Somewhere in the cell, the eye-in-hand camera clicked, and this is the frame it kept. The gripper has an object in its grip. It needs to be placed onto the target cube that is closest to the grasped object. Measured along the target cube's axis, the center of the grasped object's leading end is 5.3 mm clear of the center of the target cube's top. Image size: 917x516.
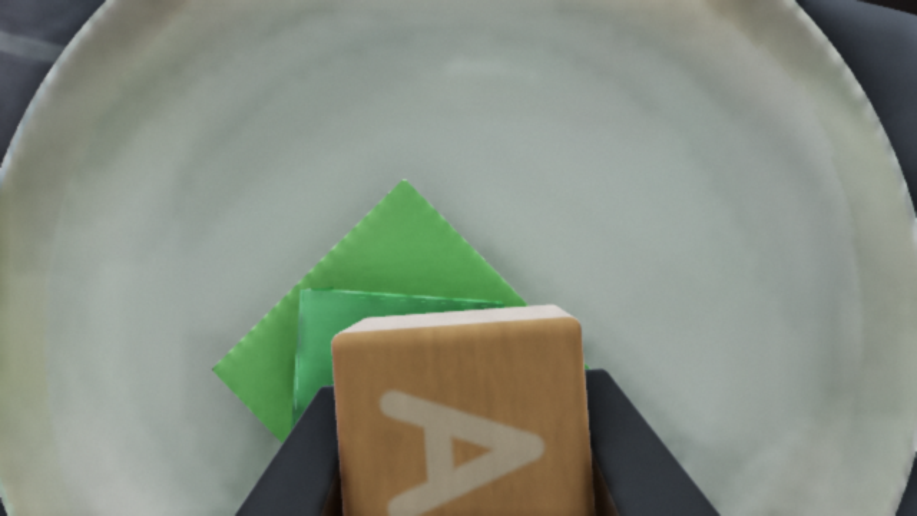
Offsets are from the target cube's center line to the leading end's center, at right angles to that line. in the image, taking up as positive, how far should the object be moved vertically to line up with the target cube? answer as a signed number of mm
+1.1 mm
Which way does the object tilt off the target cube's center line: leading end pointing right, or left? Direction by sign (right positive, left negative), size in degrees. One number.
0
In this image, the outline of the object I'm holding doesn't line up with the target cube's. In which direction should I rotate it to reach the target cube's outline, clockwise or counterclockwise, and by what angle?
Clockwise, 8°.
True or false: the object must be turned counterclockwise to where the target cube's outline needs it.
False
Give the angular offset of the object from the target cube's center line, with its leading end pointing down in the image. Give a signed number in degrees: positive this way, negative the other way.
-1
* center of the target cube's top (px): [395, 399]
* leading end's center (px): [467, 411]
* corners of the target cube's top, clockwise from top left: [299, 288], [505, 302], [491, 511], [284, 495]
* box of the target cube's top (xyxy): [284, 288, 505, 511]
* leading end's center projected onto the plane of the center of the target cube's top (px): [467, 406]
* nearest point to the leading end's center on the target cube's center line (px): [391, 404]
